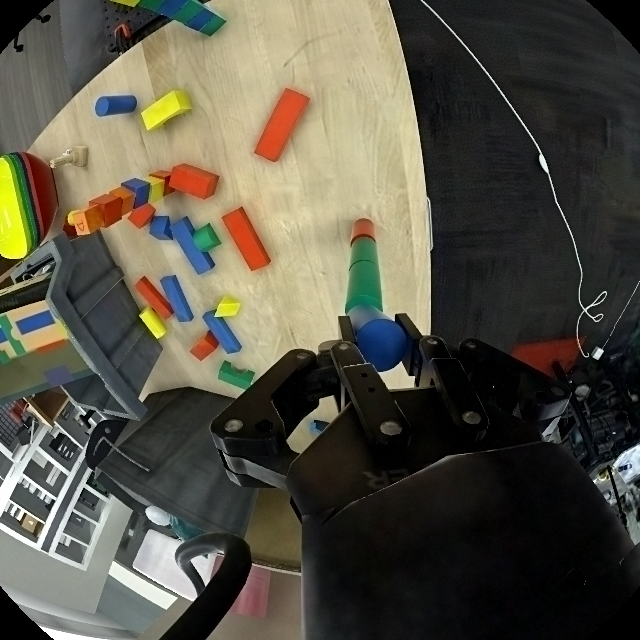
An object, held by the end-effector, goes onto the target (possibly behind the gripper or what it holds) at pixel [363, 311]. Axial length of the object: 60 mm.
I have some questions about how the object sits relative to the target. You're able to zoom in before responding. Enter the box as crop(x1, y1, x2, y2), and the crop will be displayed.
crop(280, 270, 470, 460)
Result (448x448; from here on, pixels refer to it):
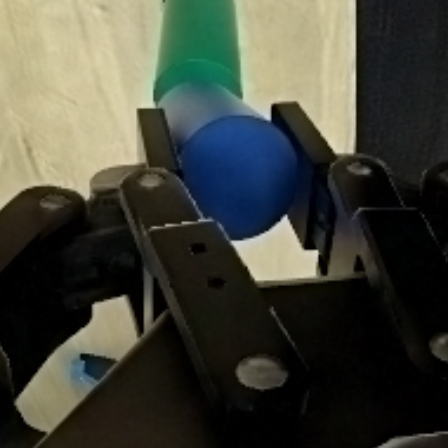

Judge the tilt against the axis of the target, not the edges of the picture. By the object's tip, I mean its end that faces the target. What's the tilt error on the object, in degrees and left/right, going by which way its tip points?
9° left

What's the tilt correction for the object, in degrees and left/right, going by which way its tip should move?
9° right

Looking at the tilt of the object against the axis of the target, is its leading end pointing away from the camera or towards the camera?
Away

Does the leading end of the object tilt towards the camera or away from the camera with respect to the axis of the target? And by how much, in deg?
27° away

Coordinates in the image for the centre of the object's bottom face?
(197, 127)

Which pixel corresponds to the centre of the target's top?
(197, 98)

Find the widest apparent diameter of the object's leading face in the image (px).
95

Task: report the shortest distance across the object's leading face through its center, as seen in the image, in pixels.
92

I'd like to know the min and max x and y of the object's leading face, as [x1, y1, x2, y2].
[150, 80, 244, 173]

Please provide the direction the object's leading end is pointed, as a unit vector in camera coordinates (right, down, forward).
[0.00, -0.18, 0.98]

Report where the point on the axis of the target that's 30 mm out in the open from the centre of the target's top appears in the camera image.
(195, 157)

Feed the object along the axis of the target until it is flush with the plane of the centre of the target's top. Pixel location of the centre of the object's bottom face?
(198, 98)

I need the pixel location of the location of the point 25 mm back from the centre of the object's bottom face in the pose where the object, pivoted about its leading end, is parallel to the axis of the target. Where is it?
(195, 182)
